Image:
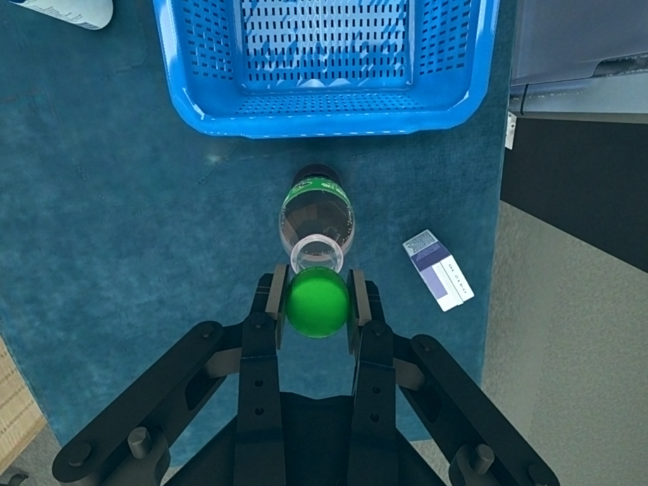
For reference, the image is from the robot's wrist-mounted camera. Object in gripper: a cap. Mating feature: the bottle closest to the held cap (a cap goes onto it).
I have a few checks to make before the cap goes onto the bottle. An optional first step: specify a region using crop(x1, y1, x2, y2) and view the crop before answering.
crop(260, 230, 380, 350)
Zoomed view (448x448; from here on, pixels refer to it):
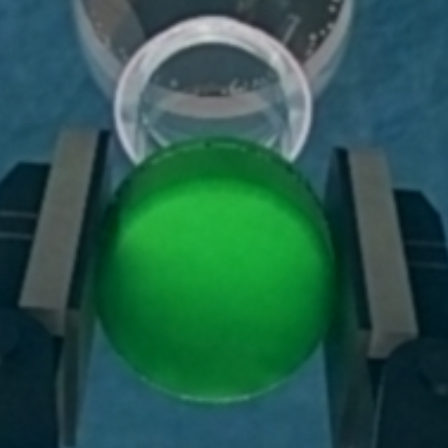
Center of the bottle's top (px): [213, 156]
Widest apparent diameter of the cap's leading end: 228 px
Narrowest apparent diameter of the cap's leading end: 212 px
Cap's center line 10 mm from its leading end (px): [215, 273]
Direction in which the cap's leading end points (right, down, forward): [-0.02, -0.23, 0.97]
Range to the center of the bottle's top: 19.8 cm
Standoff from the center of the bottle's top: 29.8 mm
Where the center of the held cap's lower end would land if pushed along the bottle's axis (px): [215, 146]
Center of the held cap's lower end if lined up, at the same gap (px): [213, 255]
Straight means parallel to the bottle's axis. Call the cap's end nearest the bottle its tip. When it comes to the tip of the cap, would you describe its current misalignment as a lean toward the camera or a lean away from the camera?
Away
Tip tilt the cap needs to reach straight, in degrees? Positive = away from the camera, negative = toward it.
-9°
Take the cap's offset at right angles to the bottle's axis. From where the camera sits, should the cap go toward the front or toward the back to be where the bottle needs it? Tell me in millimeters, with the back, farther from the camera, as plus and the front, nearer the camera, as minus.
+1.8 mm
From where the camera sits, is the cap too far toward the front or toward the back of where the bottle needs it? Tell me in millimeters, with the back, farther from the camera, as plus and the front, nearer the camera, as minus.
-1.8 mm
